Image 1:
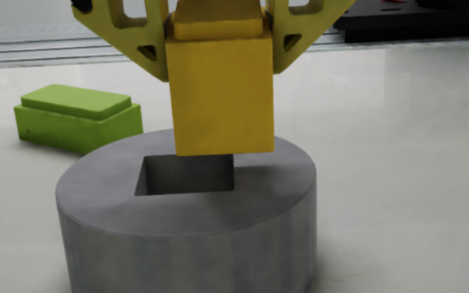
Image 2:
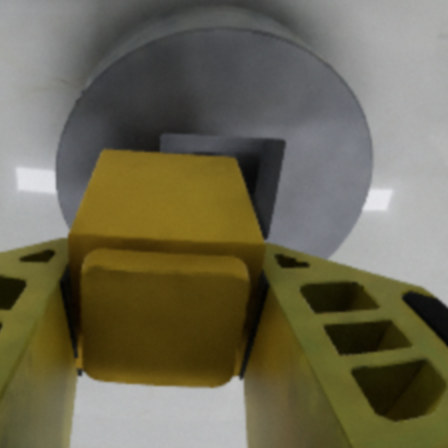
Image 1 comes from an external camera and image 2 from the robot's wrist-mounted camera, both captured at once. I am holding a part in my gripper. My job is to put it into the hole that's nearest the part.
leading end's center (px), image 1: (225, 131)
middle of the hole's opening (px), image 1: (186, 172)
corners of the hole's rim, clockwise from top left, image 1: (144, 155), (233, 151), (234, 190), (133, 196)
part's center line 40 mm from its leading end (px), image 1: (218, 18)
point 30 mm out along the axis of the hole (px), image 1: (179, 91)
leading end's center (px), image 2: (165, 213)
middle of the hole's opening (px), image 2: (218, 191)
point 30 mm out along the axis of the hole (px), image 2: (229, 260)
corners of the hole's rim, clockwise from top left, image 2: (160, 133), (286, 139), (267, 240), (155, 236)
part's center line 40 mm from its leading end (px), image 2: (161, 322)
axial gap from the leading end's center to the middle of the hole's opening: 15.3 mm
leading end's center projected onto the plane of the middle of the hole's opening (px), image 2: (165, 182)
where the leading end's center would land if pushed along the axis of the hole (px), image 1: (227, 172)
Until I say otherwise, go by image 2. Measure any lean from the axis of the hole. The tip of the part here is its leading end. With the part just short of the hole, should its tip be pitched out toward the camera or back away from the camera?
Out toward the camera
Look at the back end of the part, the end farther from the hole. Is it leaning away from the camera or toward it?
Toward it
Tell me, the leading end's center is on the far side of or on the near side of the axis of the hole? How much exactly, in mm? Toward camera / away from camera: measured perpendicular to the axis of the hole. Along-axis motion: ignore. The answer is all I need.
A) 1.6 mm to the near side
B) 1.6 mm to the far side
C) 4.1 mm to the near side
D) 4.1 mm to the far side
C
